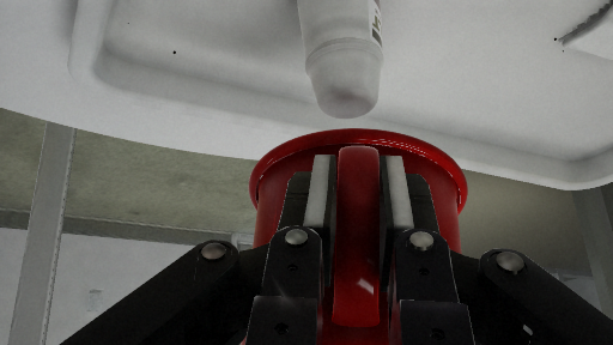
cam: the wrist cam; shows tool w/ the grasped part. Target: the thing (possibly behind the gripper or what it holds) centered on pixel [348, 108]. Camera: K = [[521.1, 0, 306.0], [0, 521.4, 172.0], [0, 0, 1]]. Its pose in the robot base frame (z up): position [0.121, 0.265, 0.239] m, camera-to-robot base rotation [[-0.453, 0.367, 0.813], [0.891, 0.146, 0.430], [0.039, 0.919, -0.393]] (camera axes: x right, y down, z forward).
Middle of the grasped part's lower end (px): (355, 191)
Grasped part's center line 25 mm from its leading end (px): (354, 244)
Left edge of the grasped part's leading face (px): (252, 192)
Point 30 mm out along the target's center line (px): (353, 168)
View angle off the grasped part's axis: 58.0 degrees
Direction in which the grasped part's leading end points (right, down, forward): [0.06, -0.83, 0.56]
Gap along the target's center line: 41 mm
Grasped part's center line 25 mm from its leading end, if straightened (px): (360, 248)
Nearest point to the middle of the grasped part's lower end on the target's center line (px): (355, 191)
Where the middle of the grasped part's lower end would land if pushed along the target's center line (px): (348, 108)
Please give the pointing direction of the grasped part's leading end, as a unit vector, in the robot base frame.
[0.12, 0.18, -0.98]
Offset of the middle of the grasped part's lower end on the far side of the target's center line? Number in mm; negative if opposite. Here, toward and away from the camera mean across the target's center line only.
0
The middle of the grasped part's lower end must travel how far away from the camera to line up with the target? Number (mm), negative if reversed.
0
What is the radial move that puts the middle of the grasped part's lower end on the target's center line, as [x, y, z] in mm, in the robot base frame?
[0.0, -0.3, 0.0]
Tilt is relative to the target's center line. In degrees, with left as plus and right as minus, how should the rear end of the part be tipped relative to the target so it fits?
-4.6°
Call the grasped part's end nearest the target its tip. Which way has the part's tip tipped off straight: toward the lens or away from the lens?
Away from the lens, by 11.4°.
